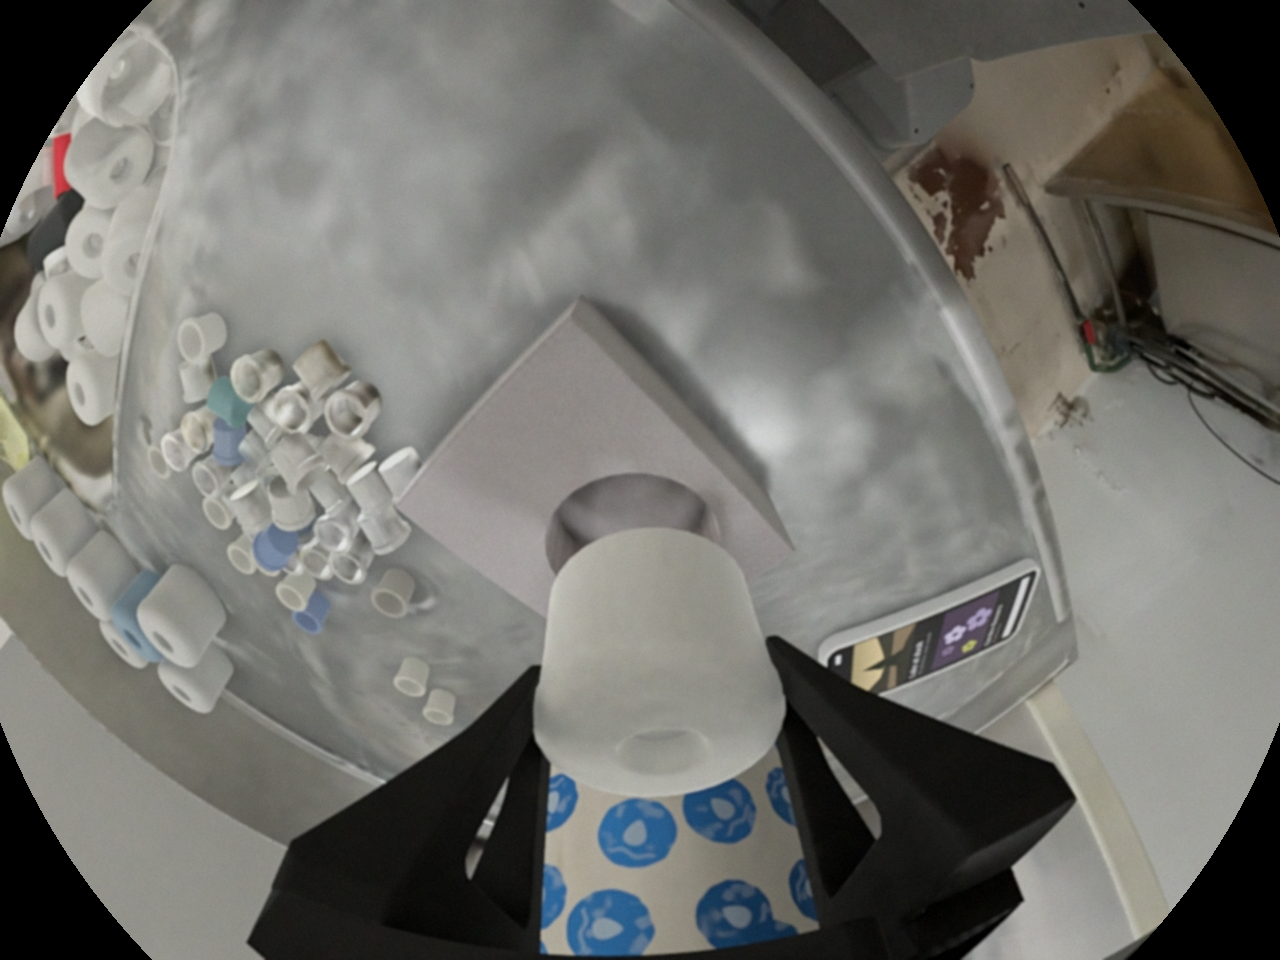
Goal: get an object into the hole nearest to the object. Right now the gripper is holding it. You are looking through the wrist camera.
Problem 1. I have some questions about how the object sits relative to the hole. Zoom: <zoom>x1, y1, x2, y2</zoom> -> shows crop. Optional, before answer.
<zoom>400, 340, 870, 810</zoom>
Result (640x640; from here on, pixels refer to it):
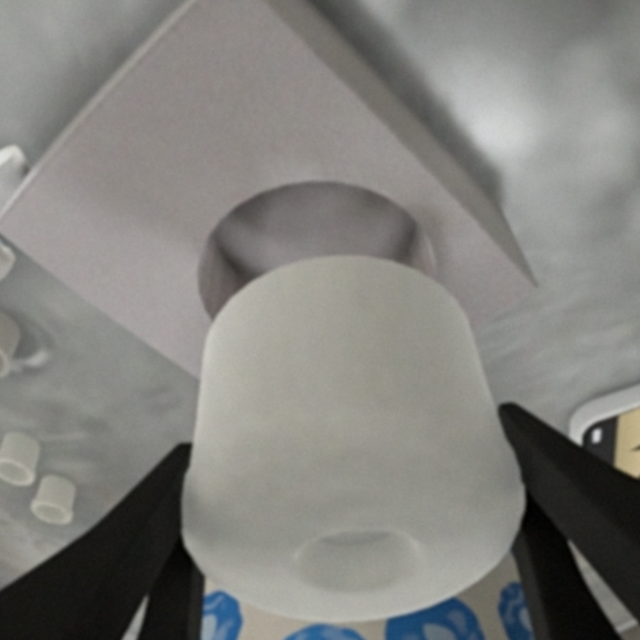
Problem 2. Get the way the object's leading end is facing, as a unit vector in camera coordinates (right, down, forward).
[-0.04, -0.45, 0.89]
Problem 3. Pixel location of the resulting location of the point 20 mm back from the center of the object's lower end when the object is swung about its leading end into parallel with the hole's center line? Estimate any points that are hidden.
[345, 442]
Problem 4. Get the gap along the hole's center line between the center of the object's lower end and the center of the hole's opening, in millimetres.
28.7 mm
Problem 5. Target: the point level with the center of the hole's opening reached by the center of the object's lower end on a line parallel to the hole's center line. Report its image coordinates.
[333, 284]
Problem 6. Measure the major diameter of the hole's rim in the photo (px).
239 px
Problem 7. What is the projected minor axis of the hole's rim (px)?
187 px
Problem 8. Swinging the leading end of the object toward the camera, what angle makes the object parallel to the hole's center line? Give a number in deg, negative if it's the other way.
4
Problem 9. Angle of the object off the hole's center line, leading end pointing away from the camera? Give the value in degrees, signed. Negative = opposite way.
4
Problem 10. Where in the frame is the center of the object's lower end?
[340, 368]
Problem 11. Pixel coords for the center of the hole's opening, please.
[317, 285]
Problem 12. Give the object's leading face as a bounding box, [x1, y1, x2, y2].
[205, 254, 473, 453]
